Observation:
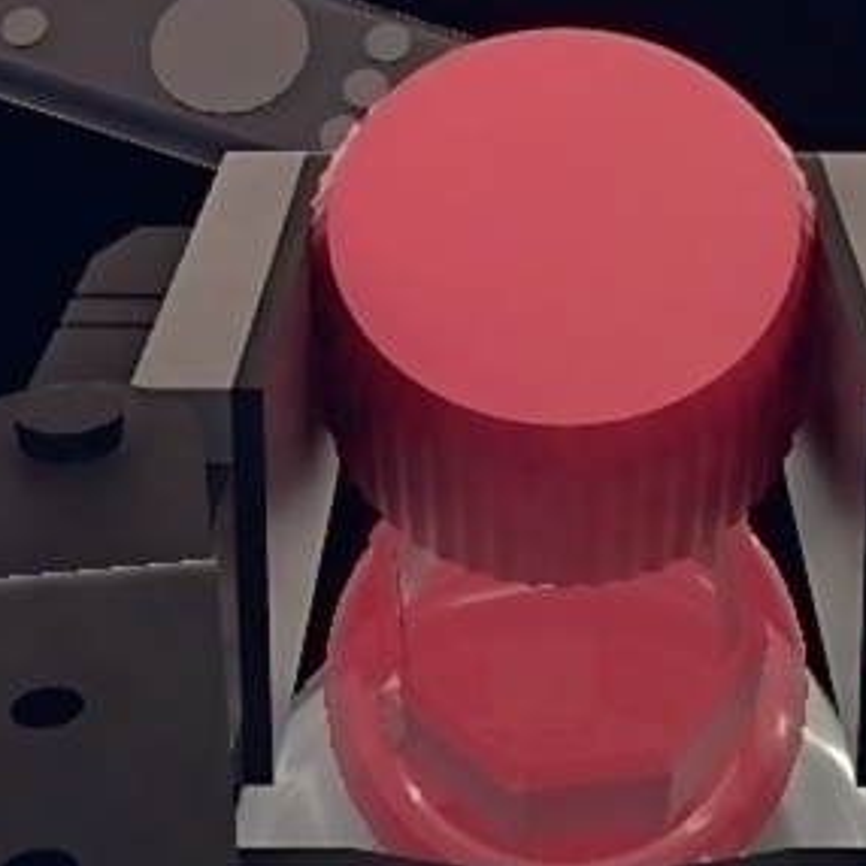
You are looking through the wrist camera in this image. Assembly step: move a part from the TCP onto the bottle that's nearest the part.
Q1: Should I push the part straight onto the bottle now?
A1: Not yet. Tilt the part's tail end 6 degrees to the near side, pivoting on its leading end. Move the part 12.5 mm to the near side. Then push it straight on.
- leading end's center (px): [563, 358]
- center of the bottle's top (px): [566, 587]
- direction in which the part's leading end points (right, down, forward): [0.00, 0.67, 0.74]
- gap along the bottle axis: 5.4 mm
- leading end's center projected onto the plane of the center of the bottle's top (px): [562, 394]
